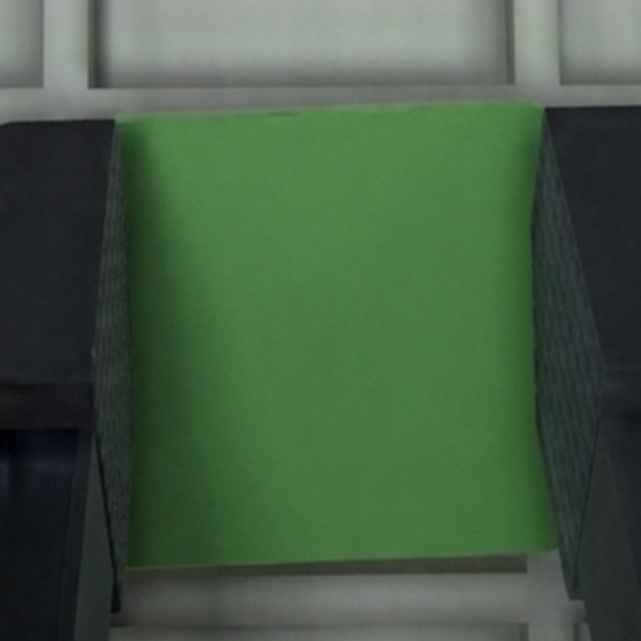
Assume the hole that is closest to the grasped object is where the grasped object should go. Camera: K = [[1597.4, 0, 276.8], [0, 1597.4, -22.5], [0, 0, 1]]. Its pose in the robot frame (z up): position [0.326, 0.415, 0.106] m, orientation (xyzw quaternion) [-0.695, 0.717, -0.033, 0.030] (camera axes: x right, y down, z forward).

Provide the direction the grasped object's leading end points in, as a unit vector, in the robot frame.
[0.10, 0.00, -0.99]
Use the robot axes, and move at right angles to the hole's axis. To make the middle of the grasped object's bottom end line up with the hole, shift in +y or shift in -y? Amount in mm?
1 mm +y
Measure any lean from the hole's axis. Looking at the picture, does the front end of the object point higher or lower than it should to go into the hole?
higher
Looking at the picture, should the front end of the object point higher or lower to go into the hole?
lower
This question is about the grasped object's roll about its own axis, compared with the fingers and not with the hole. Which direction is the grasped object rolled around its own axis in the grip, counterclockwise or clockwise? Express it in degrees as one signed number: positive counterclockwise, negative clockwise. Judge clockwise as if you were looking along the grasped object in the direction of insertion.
1
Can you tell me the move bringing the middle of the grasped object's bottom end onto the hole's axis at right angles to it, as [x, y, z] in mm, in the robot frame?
[-2.1, 1.5, 0.0]
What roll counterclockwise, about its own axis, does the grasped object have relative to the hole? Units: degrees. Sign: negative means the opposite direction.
2
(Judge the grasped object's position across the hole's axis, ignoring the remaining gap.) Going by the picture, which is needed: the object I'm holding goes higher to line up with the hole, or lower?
lower
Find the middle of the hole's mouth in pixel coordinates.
[304, 352]
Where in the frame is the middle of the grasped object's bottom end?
[329, 322]
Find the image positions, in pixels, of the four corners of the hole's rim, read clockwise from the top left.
[86, 133], [518, 130], [528, 575], [84, 579]
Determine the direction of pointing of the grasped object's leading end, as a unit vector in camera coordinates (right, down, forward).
[-0.01, -0.01, 1.00]
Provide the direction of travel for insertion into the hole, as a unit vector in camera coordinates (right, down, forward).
[0.00, 0.09, 1.00]
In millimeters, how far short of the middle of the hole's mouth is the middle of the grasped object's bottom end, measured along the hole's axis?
Unclear from nearly end-on: roughly 0 to 10 mm. A side view would help.
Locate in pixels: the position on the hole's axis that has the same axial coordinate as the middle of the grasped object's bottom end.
[305, 359]
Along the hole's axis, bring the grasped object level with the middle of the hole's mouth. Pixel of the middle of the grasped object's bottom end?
[327, 316]
